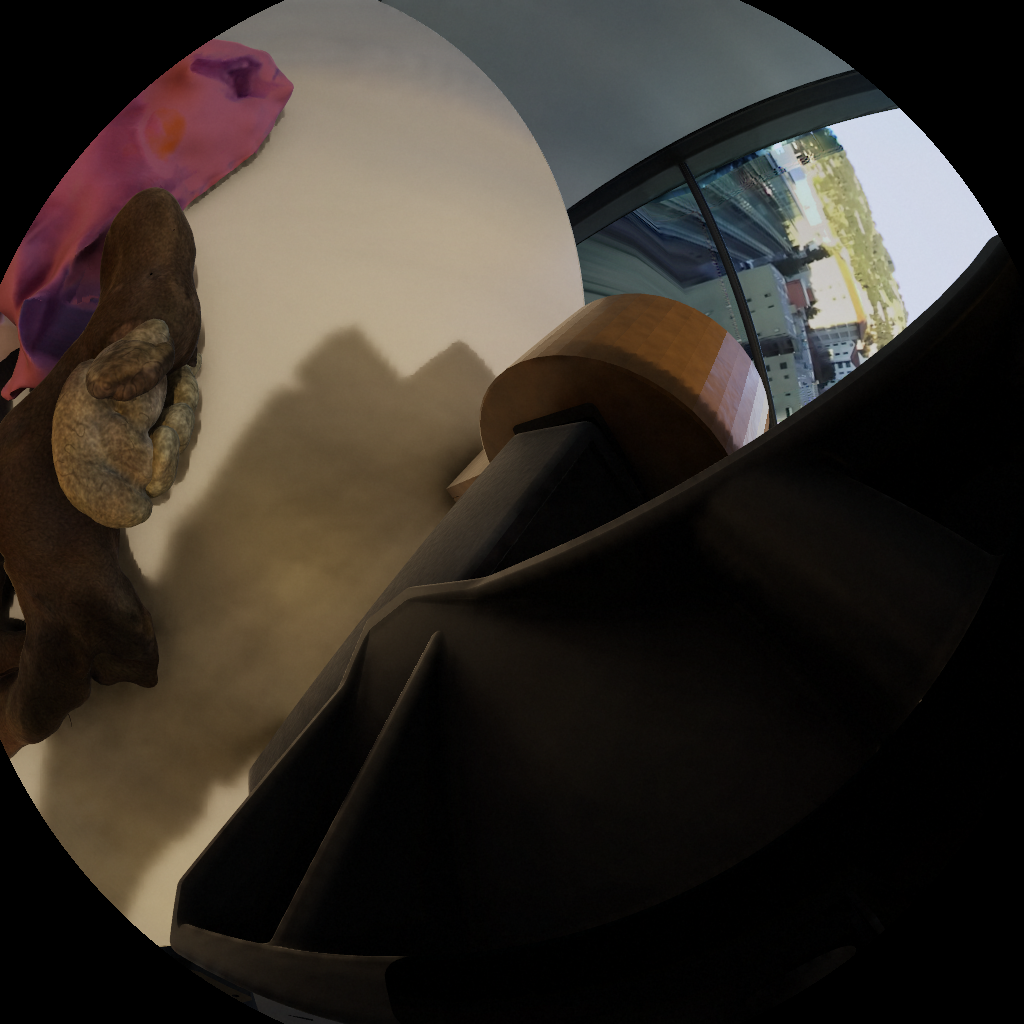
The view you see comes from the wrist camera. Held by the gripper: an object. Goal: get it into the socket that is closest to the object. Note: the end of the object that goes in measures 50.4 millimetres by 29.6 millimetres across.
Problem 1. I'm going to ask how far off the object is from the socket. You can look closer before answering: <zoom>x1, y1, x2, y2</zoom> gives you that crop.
<zoom>480, 260, 810, 590</zoom>
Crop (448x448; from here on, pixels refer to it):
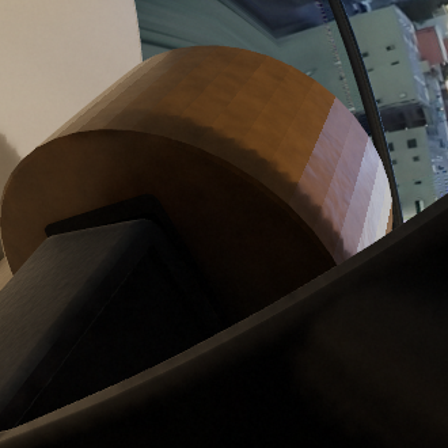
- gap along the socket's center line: 7 mm
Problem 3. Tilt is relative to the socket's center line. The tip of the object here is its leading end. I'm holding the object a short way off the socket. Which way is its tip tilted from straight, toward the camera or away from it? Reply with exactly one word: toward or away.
toward
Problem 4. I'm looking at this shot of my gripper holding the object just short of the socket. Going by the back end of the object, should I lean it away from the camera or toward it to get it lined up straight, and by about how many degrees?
Toward the camera, 6°
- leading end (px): [163, 307]
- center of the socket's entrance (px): [159, 313]
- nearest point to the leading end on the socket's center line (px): [146, 333]
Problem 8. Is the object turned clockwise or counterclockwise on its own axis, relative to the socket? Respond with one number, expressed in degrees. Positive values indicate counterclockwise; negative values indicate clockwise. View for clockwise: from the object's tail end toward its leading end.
-1
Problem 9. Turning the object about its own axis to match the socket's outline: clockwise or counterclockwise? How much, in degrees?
counterclockwise, 1°
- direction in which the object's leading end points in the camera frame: [0.58, -0.74, 0.34]
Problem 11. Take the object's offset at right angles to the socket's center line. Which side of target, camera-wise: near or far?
Near.
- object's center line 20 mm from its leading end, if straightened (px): [116, 378]
